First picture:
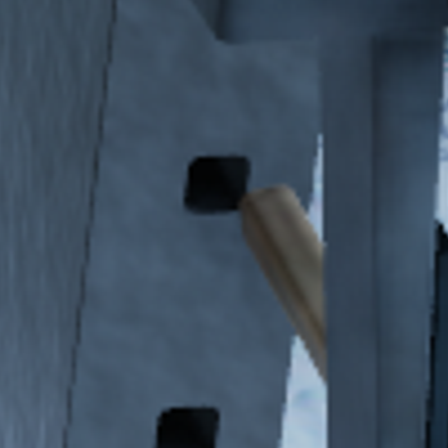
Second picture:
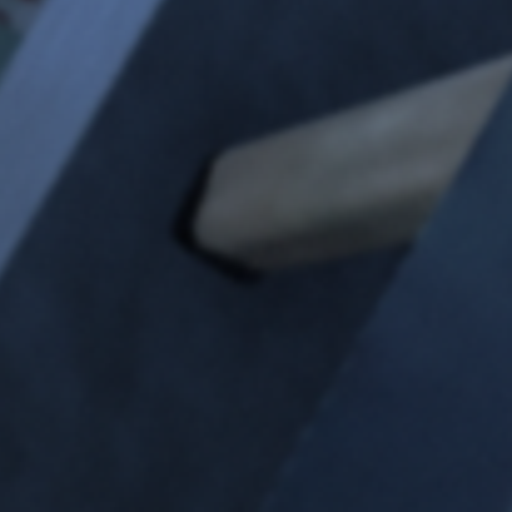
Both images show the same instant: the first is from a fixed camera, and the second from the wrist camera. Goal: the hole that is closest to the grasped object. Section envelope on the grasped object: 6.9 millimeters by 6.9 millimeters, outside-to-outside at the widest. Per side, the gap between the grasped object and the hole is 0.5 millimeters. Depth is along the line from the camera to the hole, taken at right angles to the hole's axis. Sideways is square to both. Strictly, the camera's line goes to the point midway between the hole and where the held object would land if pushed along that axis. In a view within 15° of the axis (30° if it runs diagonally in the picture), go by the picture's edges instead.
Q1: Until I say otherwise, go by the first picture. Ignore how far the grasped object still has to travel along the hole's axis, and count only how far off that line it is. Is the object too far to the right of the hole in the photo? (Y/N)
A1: Y
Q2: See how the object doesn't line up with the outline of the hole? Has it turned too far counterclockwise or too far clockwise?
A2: counterclockwise
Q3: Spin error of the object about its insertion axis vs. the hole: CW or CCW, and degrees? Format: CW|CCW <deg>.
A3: CCW 12
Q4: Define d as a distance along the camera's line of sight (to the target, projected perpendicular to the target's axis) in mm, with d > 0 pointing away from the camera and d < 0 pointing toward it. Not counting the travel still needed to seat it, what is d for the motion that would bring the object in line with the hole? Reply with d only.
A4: 0.8
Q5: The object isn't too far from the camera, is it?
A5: No, it isn't.
